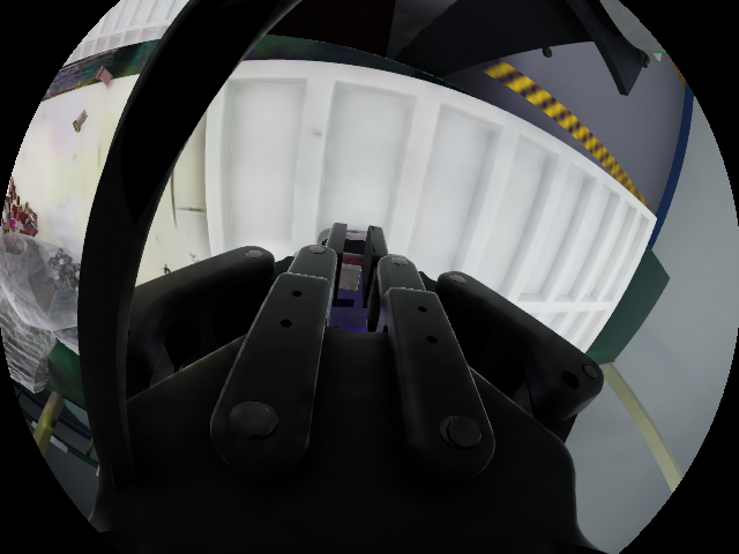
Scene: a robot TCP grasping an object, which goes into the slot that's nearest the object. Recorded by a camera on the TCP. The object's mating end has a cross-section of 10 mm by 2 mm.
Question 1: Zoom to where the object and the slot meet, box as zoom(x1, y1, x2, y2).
zoom(280, 240, 400, 360)
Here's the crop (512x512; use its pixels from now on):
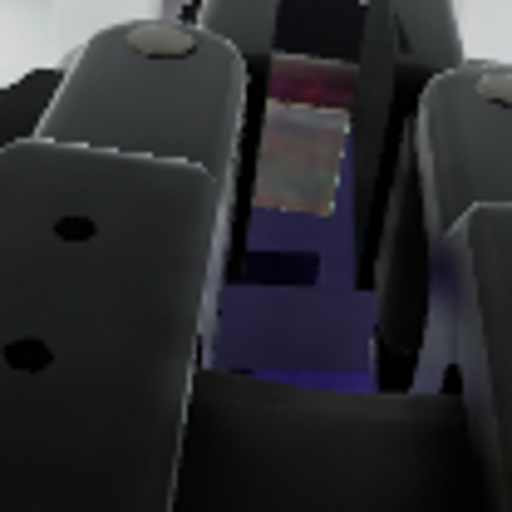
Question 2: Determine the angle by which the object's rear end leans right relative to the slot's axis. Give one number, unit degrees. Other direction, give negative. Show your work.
Leading end at (290, 207)
20 mm back along its center line: (315, 63)
If it were straight, that would be at (312, 63)
The difference has a component of 2.9 px right
At about 8.84 px/mm, that's 2.9 / 8.84 = 0.3 mm
Its rear end leans asin(0.3 / 20) = 1° that way, so its leading end points left
Answer: 1
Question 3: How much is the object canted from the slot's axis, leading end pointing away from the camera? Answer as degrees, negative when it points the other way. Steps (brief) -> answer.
Leading end at (290, 207)
20 mm back along its center line: (315, 63)
If it were straight, that would be at (312, 63)
The difference has a component of 0.4 px away from the camera
At about 3.98 px/mm, that's 0.4 / 3.98 = 0.1 mm
Its rear end leans asin(0.1 / 20) = 0° that way
Answer: 0
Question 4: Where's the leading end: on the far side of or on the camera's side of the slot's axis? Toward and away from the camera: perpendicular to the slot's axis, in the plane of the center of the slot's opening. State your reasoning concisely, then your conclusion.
Leading end at (290, 207), slot at (267, 267)
Gap along the axis ≈ 11.7 mm
Pushed straight in, it lands at (279, 281)
Its miss has a component of 12.1 px towards the camera
Scale that way ≈ 4.75 px/mm
Offset = 12.1 / 4.75 = 2.5 mm
Answer: Camera's side
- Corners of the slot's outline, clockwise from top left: (208, 248), (321, 253), (328, 287), (210, 283)
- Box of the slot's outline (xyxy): [208, 248, 328, 287]
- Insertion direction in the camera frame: [-0.17, 0.84, 0.51]
